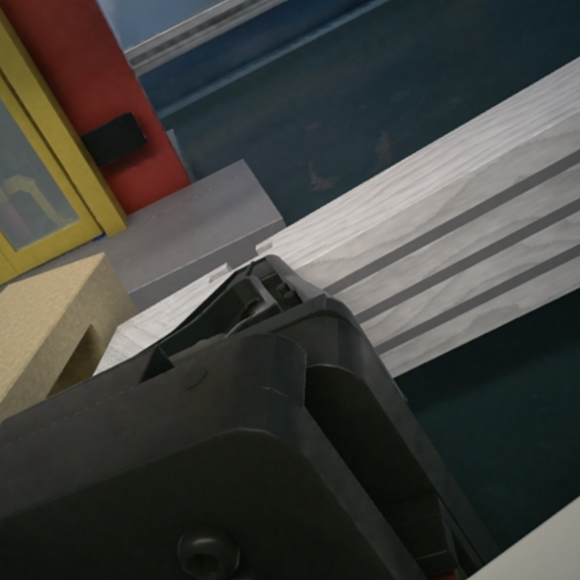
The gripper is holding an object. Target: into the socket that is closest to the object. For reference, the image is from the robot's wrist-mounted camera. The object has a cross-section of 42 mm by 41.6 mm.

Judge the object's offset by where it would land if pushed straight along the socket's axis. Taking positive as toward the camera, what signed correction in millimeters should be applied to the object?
+9.9 mm
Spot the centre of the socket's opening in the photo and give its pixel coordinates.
(101, 423)
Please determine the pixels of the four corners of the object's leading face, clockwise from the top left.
(117, 326), (188, 413), (169, 506), (78, 403)
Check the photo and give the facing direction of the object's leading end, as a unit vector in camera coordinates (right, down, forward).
[-0.84, 0.49, 0.23]
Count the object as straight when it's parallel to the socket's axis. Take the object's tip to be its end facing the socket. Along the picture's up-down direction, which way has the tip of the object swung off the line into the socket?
Downward
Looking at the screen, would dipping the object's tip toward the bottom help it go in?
No
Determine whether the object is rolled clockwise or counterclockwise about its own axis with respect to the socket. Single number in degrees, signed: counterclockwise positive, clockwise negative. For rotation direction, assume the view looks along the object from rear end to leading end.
-4
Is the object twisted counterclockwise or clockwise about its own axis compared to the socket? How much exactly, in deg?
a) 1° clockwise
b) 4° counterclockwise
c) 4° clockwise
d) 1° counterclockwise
c
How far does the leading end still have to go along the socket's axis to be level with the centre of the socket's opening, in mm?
8.5 mm
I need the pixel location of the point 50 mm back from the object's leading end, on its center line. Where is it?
(277, 336)
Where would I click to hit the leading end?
(141, 409)
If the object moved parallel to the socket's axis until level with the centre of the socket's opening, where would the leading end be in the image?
(118, 415)
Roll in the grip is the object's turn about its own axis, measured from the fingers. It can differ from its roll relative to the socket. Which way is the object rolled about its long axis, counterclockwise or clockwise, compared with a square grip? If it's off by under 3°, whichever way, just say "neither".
neither
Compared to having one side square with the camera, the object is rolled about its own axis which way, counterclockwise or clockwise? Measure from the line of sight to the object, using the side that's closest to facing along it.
counterclockwise
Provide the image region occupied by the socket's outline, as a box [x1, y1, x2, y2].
[28, 323, 152, 537]
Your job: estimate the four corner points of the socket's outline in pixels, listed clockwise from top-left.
(91, 323), (152, 421), (112, 537), (28, 425)
